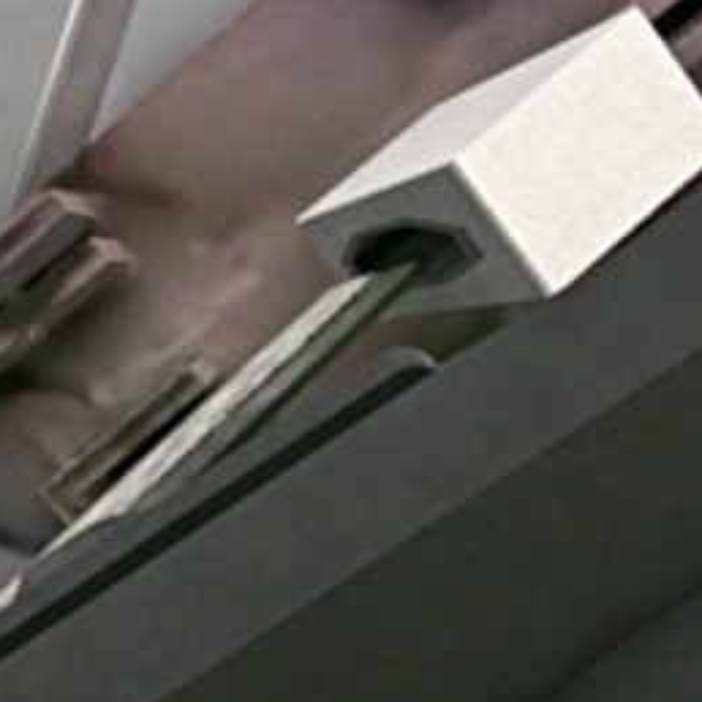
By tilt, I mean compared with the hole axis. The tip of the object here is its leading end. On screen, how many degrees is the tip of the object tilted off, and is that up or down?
3°, up
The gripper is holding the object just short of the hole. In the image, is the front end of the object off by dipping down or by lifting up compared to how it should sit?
up
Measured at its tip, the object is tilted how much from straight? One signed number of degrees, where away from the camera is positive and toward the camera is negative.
+6°
